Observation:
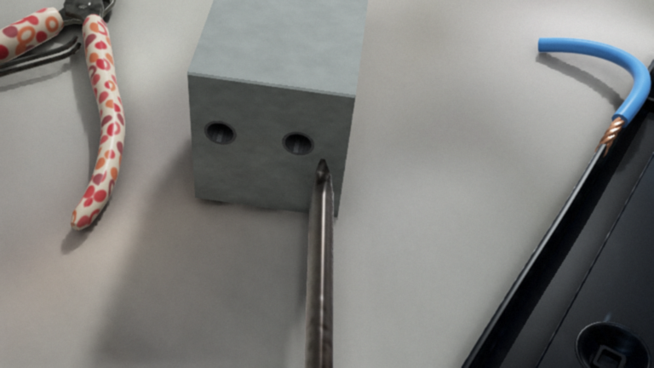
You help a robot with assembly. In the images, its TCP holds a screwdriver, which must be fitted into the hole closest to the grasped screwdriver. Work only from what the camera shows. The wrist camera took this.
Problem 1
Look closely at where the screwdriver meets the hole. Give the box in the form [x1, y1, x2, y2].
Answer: [250, 110, 400, 260]
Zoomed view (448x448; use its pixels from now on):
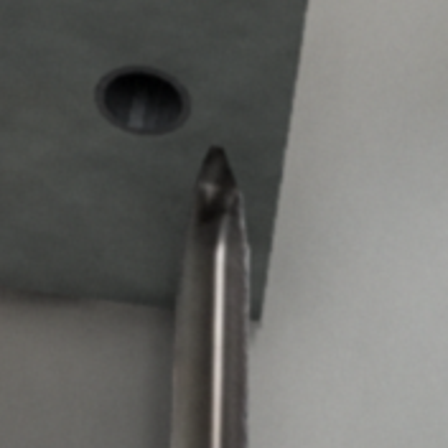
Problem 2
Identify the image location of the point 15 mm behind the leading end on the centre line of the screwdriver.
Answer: (213, 290)
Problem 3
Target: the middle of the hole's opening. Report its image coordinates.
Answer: (142, 101)
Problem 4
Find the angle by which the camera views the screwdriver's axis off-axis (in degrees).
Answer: 42°
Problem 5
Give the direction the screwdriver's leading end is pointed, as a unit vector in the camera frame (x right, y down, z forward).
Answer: [0.01, -0.69, 0.73]
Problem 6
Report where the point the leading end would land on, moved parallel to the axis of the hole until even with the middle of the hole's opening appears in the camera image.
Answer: (220, 123)
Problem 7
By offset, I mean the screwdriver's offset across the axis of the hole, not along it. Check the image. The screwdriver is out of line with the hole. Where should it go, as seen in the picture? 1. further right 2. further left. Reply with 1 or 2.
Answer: 2
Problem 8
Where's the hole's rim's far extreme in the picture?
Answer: (138, 128)
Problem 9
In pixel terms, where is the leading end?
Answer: (215, 151)
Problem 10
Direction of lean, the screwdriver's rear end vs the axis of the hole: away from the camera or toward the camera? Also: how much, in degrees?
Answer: Toward, 5°
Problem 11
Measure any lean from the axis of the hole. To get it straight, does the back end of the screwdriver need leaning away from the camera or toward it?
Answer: Away from the camera
